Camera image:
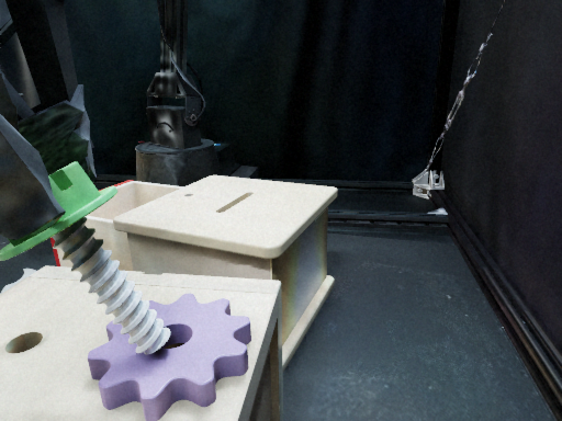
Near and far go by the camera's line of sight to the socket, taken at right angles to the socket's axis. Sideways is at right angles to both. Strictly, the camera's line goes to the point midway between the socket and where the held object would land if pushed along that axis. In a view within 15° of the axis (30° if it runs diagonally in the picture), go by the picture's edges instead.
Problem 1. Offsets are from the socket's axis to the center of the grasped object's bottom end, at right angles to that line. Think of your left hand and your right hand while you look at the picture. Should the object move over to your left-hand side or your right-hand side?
It should move over to the right-hand side.
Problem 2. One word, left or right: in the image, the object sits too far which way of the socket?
left
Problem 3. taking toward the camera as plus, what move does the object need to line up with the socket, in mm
-6.5 mm
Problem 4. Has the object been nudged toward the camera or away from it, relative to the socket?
Toward it
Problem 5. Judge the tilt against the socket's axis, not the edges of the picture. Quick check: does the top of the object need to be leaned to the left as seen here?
No.
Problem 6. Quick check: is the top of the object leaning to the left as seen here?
Yes.
